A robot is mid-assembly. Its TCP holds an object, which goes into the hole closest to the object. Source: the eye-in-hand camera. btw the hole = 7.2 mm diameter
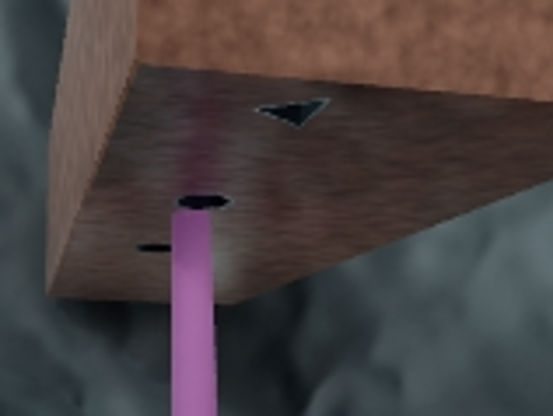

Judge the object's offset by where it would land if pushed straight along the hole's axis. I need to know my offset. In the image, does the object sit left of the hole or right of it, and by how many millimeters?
Left of it, 1.7 mm
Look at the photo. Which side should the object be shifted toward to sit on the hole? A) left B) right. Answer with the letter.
B
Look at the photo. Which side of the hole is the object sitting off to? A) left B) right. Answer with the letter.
A
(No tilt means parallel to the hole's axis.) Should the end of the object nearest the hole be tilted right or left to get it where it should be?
right
